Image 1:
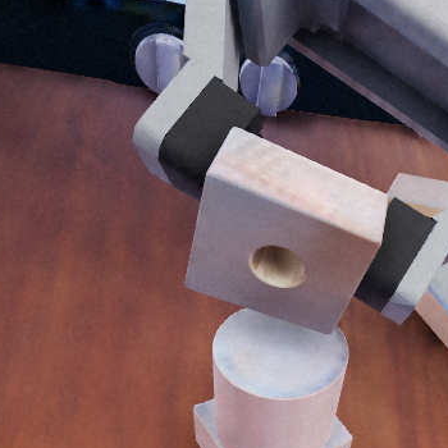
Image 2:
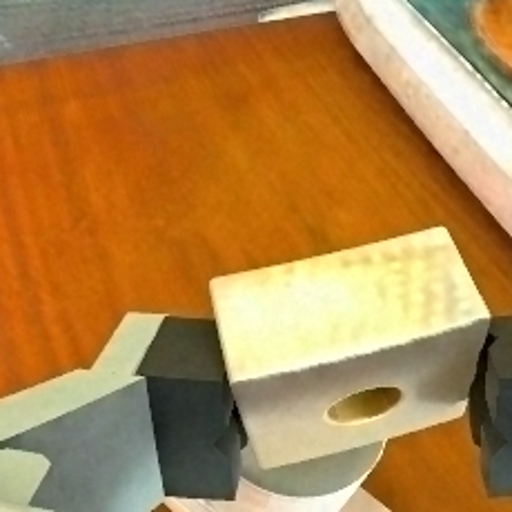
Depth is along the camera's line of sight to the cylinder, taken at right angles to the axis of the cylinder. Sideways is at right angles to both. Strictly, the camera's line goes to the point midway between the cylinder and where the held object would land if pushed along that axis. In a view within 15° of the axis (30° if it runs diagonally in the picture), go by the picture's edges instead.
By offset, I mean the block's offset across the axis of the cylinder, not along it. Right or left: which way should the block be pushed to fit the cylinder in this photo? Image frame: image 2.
It should be pushed to the left.
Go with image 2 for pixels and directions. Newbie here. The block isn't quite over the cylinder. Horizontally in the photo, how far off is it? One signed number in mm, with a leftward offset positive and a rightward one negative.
-6 mm
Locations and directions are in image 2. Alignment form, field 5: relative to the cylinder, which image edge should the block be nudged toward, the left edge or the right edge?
Left edge
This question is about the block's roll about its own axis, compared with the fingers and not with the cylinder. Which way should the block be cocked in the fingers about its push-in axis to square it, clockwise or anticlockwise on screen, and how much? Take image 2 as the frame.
clockwise, 16°
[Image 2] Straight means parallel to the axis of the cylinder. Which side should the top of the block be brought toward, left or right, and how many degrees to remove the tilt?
Right, 12°
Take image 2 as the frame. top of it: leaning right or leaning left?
left
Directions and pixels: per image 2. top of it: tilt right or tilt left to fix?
right
